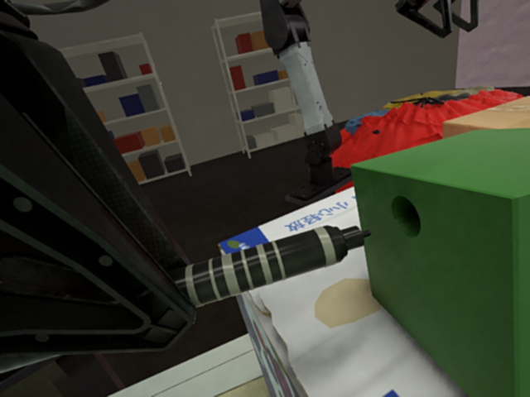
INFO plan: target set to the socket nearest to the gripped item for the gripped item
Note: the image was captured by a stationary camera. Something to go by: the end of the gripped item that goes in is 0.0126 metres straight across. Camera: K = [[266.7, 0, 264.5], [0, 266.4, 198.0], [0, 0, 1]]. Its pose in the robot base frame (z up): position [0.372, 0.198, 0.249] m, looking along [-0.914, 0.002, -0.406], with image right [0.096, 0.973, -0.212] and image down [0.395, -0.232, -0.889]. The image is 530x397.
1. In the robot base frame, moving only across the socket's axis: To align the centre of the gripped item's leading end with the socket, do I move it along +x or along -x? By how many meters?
+x, 0.0039 m

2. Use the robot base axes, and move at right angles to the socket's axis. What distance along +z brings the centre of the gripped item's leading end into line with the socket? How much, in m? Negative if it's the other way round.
0.0049

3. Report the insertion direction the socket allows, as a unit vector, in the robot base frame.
[-0.10, 0.99, 0.00]

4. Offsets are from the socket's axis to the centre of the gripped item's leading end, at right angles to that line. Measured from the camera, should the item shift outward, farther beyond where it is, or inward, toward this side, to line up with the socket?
Inward

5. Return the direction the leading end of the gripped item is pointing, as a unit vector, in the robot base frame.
[-0.10, 1.00, 0.00]

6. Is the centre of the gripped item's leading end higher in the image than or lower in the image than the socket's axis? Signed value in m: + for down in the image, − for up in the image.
0.0016

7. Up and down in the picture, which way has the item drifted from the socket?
Down

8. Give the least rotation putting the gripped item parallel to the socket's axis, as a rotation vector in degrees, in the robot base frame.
[0, 0, 0]

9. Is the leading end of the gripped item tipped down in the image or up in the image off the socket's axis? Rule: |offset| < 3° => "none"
none

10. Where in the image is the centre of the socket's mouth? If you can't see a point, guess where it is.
[405, 216]

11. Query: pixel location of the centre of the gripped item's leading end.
[370, 232]

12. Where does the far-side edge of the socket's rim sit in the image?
[394, 220]

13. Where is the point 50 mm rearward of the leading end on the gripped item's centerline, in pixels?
[221, 277]

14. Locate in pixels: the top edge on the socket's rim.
[396, 196]

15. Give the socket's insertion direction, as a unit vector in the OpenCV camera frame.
[0.96, -0.27, 0.09]

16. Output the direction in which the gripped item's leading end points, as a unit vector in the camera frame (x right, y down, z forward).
[0.96, -0.27, 0.09]

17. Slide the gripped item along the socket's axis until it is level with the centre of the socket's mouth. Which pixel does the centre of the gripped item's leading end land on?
[396, 224]

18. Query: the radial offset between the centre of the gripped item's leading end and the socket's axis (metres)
0.0063 m
